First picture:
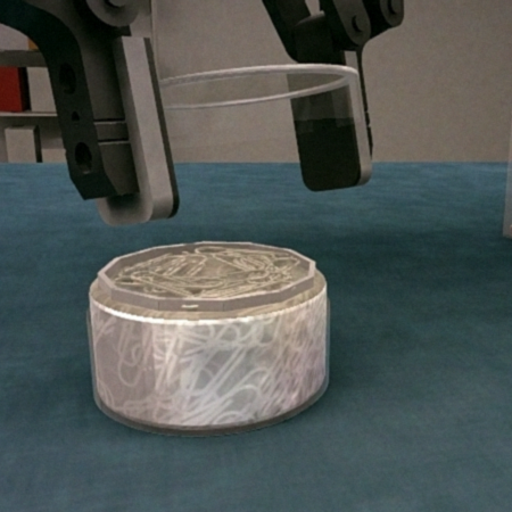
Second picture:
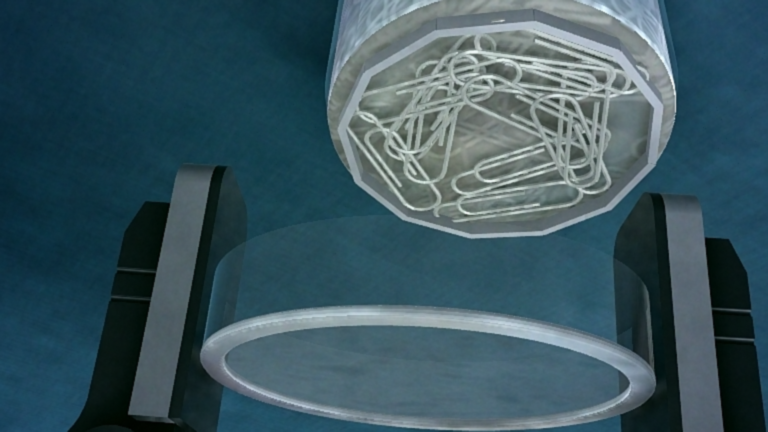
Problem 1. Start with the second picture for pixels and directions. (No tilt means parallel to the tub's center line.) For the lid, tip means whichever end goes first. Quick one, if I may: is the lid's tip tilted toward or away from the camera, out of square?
Toward
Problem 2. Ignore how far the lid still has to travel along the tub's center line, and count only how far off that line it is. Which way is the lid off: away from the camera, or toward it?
toward
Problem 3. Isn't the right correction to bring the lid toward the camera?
No
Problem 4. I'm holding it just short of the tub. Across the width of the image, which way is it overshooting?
To the left.
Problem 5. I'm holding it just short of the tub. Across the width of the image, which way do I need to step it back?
To the right.
